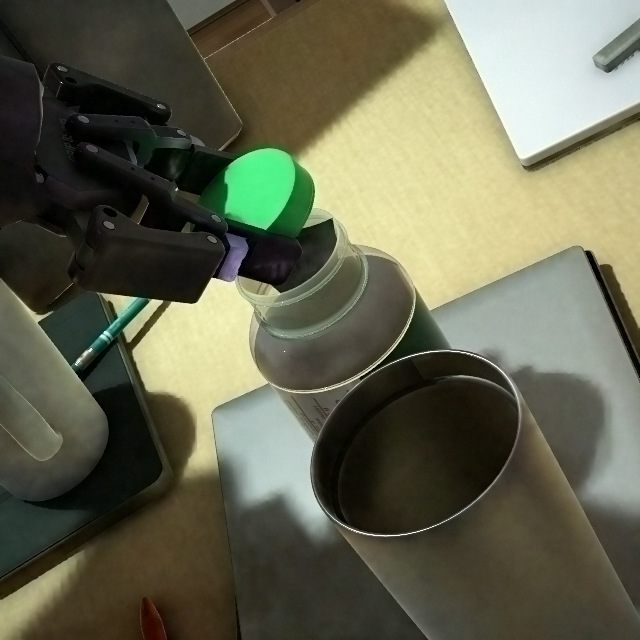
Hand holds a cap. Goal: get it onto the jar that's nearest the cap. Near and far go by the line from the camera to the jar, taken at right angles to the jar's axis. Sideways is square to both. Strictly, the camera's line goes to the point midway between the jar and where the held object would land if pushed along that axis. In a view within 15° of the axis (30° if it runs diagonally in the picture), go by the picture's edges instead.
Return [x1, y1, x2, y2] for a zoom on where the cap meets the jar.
[160, 90, 430, 360]
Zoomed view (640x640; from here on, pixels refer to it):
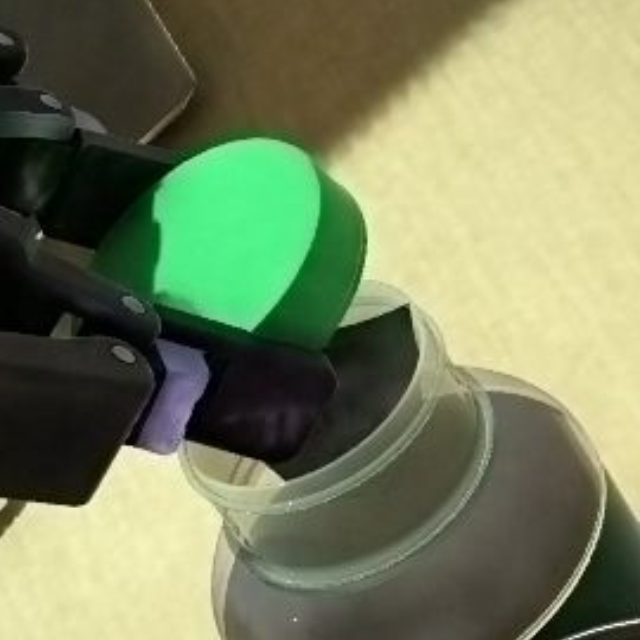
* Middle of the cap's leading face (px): [235, 303]
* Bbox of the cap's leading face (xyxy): [109, 176, 366, 434]
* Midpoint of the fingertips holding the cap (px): [287, 325]
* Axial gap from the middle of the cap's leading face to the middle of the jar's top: 6.7 mm
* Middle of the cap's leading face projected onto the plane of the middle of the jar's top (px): [251, 327]
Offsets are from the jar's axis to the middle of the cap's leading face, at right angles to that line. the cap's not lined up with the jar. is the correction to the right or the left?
to the right
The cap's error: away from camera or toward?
Away from the camera.
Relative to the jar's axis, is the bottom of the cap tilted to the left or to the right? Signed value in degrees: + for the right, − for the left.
+9
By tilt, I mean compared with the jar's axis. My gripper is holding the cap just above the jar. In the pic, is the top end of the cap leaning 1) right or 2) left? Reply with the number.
2
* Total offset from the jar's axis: 22.0 mm
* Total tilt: 9 degrees
